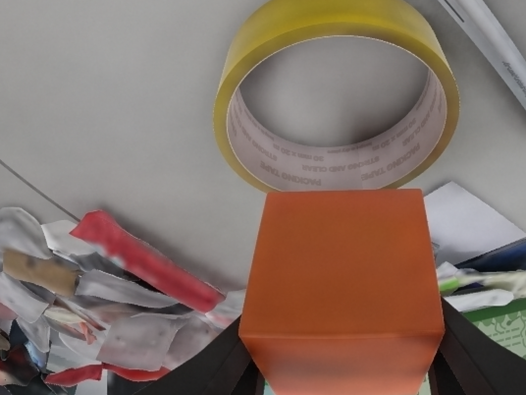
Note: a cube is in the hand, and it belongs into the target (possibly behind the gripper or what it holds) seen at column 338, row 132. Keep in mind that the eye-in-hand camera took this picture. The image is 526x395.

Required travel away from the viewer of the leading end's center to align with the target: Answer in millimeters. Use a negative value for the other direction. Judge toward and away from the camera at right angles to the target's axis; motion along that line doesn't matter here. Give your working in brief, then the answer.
Leading end at [345, 240], target at [338, 132]
Gap along the axis ≈ 28.6 mm
Pushed straight in, it lands at [340, 178]
Its miss has a component of 46.1 px away from the viewer
Scale that way ≈ 1.84 px/mm
Offset = 46.1 / 1.84 = 25.1 mm
So: -25.1
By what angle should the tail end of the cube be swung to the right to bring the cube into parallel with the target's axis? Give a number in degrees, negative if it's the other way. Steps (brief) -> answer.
Leading end at [345, 240]
30 mm back along its center line: [346, 316]
If it were straight, that would be at [353, 321]
The difference has a component of 5.6 px to the left
At about 3.25 px/mm, that's 5.6 / 3.25 = 1.7 mm
Its tail end leans asin(1.7 / 30) = 3° that way, so its leading end points to the right
So: 3
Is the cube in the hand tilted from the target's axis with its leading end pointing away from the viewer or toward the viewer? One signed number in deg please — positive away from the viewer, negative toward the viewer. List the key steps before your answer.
Leading end at [345, 240]
30 mm back along its center line: [346, 316]
If it were straight, that would be at [353, 321]
The difference has a component of 4.8 px toward the viewer
At about 1.03 px/mm, that's 4.8 / 1.03 = 4.7 mm
Its tail end leans asin(4.7 / 30) = 9° that way, so its leading end points away from the viewer
So: 9
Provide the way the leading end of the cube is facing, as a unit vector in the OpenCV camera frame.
[0.00, -0.66, 0.76]
